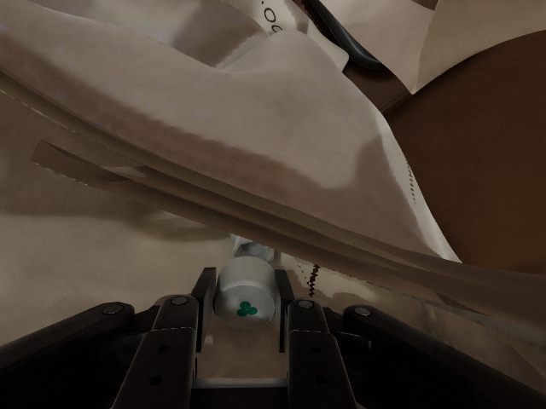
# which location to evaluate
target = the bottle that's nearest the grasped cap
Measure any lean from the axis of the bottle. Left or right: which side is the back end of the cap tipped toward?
Right

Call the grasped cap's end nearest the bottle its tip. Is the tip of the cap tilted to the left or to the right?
The tip is tilted to the left.

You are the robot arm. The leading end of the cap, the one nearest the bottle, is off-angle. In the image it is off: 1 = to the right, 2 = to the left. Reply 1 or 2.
2
